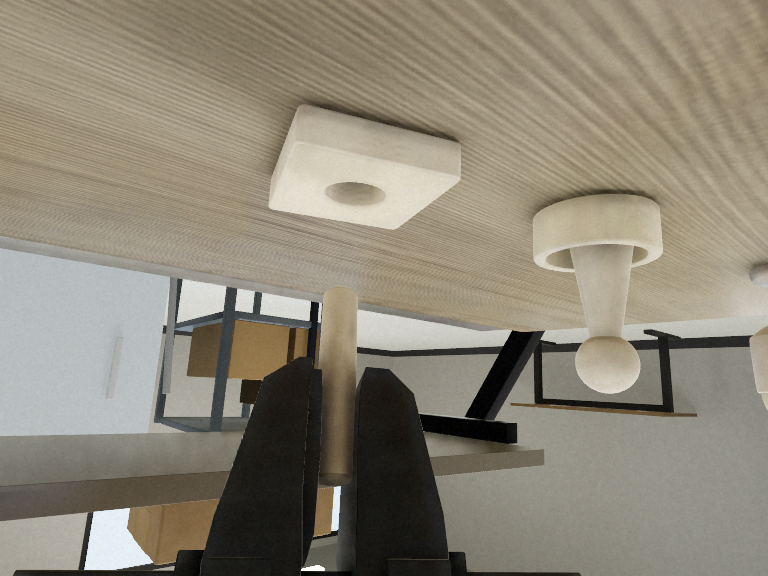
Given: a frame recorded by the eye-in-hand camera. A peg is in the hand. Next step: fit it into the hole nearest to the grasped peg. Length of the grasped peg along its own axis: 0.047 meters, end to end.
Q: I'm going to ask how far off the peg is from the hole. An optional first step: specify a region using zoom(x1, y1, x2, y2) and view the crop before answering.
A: zoom(120, 100, 460, 440)
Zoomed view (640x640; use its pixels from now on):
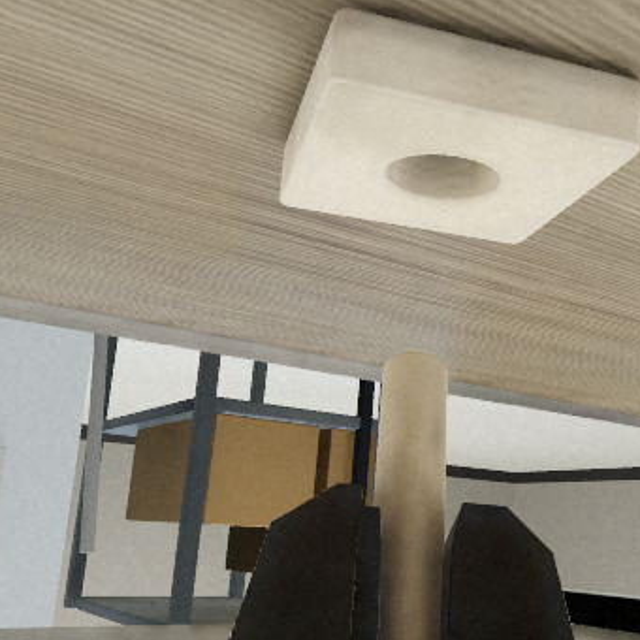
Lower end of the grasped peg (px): (415, 368)
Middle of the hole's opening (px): (442, 181)
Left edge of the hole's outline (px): (384, 176)
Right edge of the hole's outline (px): (500, 186)
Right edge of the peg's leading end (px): (447, 369)
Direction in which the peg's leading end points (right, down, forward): [-0.02, -0.80, 0.60]
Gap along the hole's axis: 29.8 mm
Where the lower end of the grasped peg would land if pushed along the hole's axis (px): (429, 169)
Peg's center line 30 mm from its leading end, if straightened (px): (400, 589)
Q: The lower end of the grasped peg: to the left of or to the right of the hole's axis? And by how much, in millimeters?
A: Left, 2.1 mm
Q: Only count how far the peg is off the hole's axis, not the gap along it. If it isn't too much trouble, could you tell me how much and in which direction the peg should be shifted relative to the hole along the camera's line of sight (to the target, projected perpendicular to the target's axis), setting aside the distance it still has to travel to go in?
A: 4.2 mm away from the camera
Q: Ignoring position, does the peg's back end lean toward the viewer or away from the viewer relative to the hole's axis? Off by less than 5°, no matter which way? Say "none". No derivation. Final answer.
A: Toward
